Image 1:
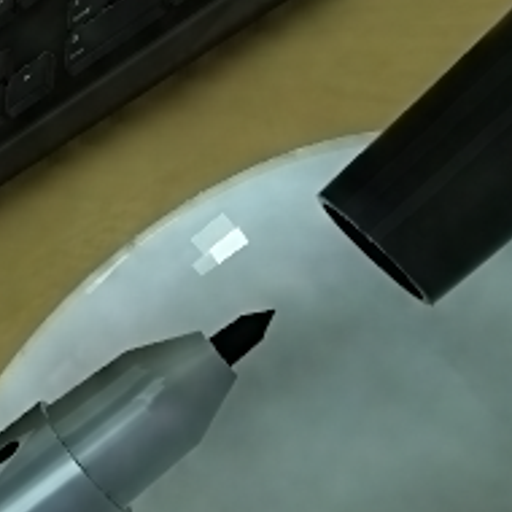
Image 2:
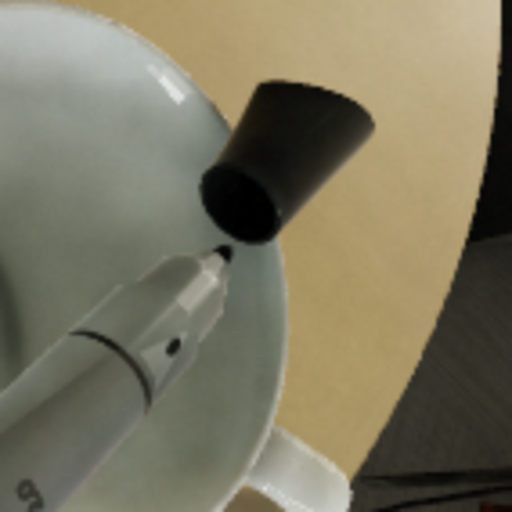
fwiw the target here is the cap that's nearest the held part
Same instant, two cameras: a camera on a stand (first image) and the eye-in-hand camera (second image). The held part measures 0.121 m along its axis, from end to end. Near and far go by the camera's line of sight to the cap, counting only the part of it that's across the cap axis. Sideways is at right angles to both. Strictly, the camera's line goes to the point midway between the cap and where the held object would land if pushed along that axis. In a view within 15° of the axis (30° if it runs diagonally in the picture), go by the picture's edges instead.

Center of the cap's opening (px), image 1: (373, 251)
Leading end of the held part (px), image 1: (276, 308)
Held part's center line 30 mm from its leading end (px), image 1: (41, 492)
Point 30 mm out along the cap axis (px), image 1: (154, 455)
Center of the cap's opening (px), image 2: (239, 205)
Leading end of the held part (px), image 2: (232, 244)
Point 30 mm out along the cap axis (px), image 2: (136, 308)
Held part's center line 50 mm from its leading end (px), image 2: (41, 440)
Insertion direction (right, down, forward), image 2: [0.56, -0.51, 0.65]
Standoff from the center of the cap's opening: 10.6 mm
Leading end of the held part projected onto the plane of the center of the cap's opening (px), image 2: (265, 210)
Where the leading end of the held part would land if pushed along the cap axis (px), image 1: (358, 231)
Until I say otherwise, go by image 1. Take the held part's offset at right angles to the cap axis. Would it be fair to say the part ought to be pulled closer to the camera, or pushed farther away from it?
pushed
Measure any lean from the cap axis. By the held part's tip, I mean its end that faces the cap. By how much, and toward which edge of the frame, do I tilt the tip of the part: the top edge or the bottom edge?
5° toward the top edge
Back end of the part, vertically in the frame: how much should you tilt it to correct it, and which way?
5°, down
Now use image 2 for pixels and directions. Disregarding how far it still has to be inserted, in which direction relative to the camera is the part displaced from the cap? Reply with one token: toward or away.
toward
